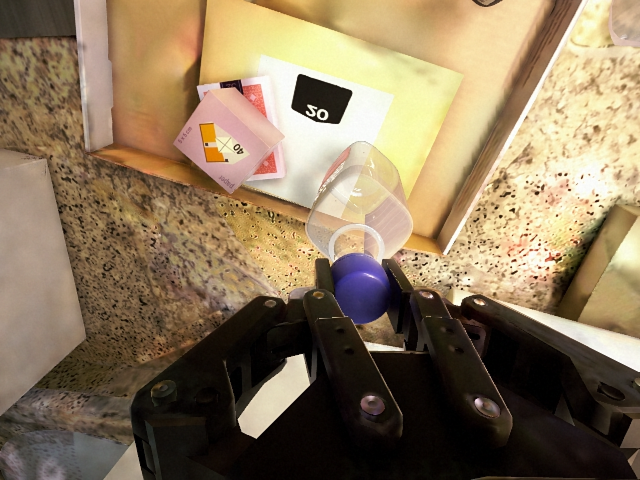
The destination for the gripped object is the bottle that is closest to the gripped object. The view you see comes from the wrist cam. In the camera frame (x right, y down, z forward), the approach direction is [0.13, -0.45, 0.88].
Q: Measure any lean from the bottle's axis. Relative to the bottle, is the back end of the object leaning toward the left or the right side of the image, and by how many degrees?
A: Toward the right side, 10 degrees
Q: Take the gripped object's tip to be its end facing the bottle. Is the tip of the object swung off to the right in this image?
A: No.
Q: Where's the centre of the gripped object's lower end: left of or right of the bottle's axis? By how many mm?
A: Right, 0.4 mm
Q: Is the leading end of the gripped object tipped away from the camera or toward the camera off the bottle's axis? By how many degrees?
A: Away, 5°
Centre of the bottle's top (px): x=354, y=265
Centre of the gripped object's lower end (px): x=354, y=277
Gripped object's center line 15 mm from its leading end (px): x=359, y=292
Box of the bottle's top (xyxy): [333, 247, 376, 283]
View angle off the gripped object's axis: 30°
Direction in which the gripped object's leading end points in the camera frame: [-0.04, -0.38, 0.93]
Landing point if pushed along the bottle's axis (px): x=355, y=268
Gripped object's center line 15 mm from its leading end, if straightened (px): x=353, y=294
